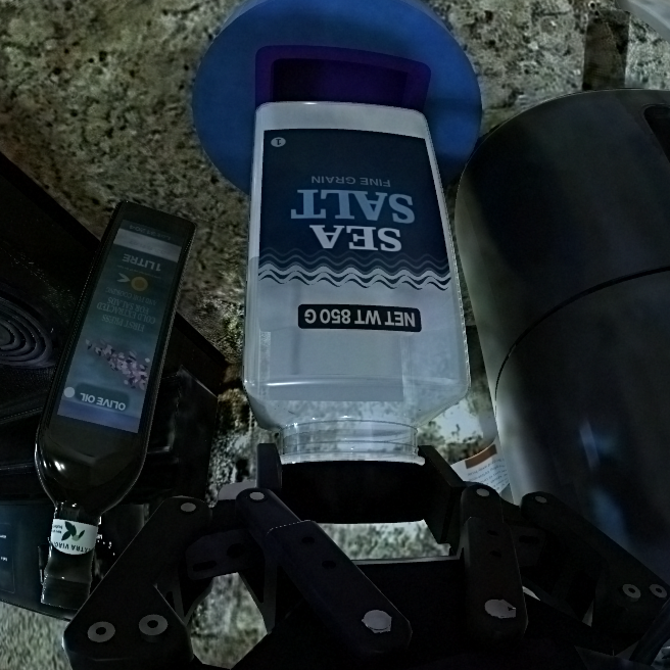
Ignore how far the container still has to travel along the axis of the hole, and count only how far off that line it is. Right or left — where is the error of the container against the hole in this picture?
Left
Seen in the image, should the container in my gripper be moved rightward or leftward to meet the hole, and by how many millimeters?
Rightward, 1 mm
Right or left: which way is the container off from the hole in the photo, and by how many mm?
Left, 1 mm
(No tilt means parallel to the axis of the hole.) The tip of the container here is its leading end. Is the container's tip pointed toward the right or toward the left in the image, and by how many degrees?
Toward the left, 2°
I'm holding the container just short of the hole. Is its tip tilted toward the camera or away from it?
Toward the camera.
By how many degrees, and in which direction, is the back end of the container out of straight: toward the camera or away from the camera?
13°, away from the camera
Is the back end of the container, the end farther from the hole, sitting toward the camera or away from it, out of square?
Away from it
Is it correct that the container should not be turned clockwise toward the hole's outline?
No
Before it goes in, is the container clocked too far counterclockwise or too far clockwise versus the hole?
counterclockwise
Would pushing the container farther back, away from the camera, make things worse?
No
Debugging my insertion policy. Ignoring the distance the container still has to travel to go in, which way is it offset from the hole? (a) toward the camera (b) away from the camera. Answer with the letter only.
a
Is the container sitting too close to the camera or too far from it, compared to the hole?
Too close
